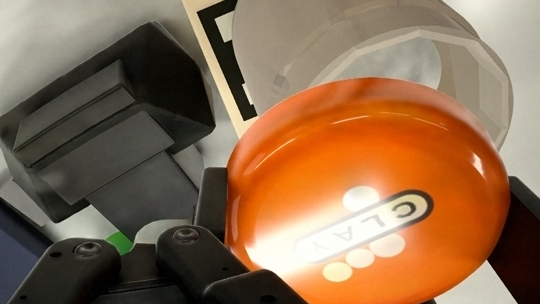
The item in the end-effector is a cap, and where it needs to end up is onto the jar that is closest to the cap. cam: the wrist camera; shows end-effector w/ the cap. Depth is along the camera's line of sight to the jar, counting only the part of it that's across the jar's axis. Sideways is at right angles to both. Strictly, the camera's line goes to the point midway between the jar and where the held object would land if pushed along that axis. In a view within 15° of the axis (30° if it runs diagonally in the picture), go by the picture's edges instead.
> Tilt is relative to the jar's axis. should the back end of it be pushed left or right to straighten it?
right
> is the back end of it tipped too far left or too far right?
left
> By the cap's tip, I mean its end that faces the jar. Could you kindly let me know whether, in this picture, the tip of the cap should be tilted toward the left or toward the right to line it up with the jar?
The tip should be tilted toward the left.
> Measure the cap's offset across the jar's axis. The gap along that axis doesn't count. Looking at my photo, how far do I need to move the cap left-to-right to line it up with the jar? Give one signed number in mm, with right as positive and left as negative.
+17.6 mm
